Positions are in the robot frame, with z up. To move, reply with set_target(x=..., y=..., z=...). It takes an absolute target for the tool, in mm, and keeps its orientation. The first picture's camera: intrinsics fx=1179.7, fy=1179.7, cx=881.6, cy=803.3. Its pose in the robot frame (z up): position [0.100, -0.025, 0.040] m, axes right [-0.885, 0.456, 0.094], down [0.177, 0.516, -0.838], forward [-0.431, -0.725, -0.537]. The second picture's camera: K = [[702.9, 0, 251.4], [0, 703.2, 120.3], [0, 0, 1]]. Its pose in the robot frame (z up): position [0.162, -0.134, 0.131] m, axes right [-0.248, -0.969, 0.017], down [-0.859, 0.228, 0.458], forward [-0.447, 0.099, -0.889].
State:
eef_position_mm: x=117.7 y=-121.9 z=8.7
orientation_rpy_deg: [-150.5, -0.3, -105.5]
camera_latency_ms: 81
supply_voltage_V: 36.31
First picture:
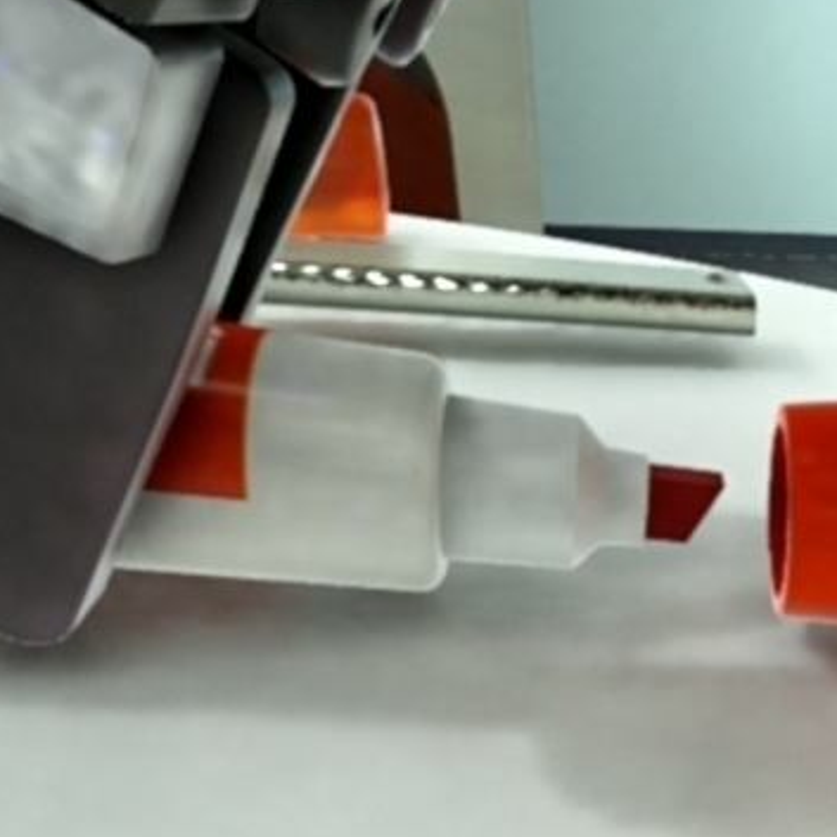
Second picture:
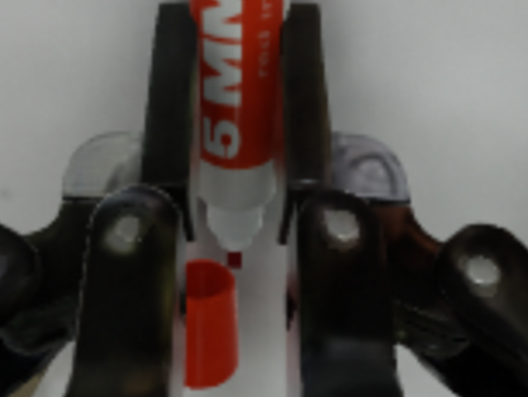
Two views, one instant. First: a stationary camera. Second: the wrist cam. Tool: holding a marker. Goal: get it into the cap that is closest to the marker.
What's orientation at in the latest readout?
[-150.5, -0.3, -105.5]
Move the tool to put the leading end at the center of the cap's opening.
set_target(x=116.4, y=-114.1, z=10.2)
